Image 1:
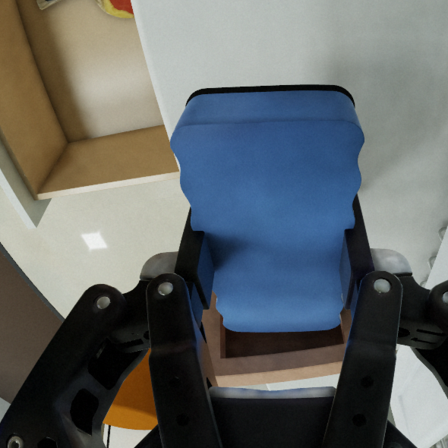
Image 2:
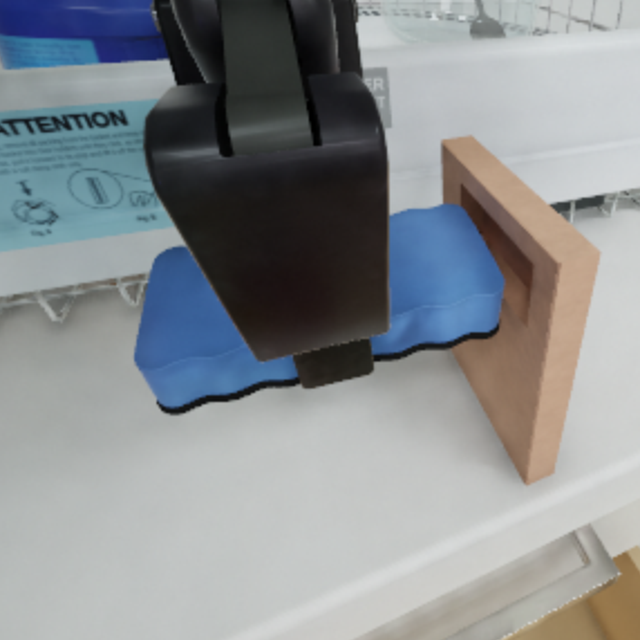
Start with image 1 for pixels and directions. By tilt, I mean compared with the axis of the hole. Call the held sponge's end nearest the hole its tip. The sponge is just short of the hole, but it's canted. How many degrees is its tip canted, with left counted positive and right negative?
+4°
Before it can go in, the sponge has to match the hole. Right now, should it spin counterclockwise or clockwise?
counterclockwise
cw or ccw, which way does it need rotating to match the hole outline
ccw
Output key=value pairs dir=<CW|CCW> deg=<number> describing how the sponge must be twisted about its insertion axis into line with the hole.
dir=CCW deg=5
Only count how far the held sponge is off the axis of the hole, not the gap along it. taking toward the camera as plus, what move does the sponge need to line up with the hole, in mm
+6.4 mm
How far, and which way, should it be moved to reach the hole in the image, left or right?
3.0 mm left
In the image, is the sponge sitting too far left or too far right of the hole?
Right
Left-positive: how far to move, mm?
3.0 mm
